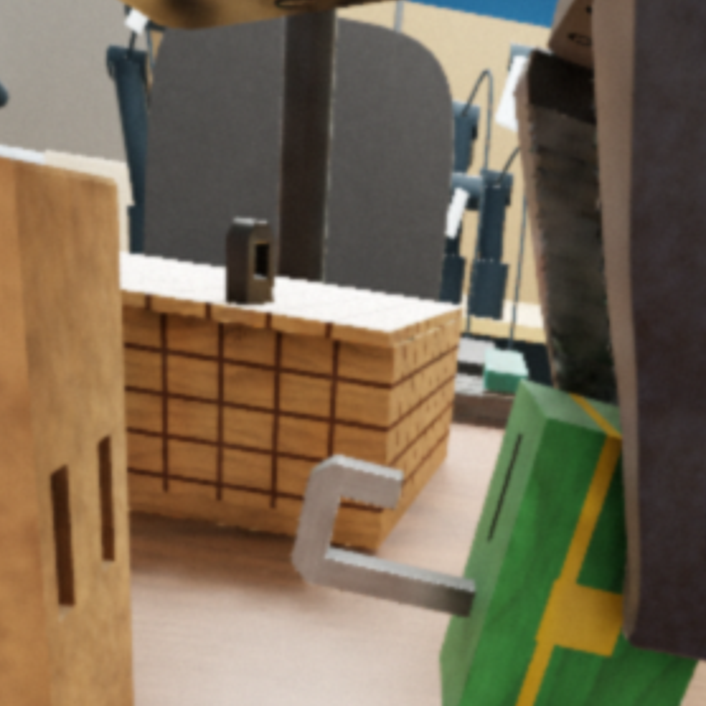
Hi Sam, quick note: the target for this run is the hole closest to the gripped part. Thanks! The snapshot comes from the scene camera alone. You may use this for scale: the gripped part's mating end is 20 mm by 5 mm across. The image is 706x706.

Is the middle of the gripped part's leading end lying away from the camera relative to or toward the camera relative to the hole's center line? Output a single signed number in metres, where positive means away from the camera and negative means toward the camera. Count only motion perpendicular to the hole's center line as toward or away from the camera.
-0.006

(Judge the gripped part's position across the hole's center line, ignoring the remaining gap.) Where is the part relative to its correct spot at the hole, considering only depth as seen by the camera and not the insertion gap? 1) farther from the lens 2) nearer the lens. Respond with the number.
2

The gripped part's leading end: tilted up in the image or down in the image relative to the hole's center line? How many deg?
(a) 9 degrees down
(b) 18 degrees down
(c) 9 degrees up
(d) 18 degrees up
c

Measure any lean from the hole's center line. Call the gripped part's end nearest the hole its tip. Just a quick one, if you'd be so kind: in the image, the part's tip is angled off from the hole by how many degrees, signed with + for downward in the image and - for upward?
-9°

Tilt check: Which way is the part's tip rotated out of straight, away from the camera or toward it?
The tip is rotated 2° toward the camera.

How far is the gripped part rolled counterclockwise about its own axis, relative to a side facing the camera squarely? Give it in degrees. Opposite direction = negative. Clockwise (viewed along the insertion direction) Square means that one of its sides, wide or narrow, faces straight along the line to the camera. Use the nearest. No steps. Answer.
20

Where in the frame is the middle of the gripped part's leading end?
(301, 514)

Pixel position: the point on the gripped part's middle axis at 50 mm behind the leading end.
(604, 586)

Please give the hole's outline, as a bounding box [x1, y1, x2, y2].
[97, 433, 115, 573]

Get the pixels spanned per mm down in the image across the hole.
6.5

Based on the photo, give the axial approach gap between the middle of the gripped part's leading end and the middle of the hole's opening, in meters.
0.029 m

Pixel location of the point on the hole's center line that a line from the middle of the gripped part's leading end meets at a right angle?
(304, 521)

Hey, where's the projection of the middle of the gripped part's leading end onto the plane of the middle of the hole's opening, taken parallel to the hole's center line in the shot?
(93, 496)

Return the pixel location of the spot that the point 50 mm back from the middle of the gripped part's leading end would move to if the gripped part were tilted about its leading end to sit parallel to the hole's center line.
(614, 542)
